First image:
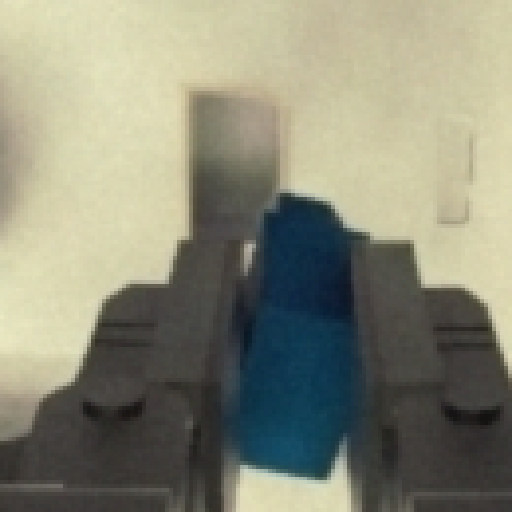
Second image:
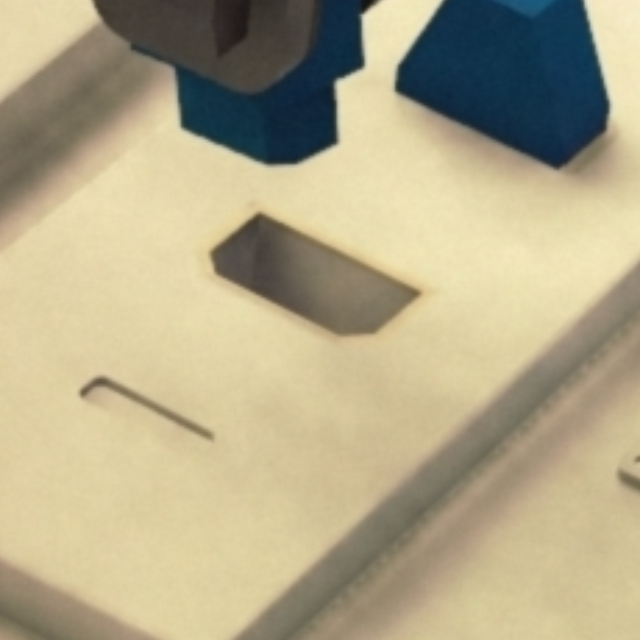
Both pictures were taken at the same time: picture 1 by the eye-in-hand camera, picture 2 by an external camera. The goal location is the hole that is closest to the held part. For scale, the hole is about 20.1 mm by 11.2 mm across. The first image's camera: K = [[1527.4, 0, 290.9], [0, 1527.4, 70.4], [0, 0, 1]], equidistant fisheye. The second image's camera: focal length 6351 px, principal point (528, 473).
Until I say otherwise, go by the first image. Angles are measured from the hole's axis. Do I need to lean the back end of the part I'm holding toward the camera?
Yes.
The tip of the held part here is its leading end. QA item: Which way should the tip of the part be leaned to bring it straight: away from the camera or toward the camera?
The tip should be leaned 13° away from the camera.
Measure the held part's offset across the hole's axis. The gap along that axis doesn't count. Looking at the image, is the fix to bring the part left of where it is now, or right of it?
The fix is to bring it left.
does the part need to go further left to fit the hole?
yes
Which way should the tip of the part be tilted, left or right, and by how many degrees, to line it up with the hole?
Left, 5 degrees
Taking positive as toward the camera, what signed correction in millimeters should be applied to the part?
+6 mm
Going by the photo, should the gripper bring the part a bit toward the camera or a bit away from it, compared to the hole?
A bit toward the camera, 6 mm.
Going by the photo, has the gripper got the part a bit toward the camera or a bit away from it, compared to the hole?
A bit away from the camera, 6 mm.
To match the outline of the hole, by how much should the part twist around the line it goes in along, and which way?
Anticlockwise, 13°.
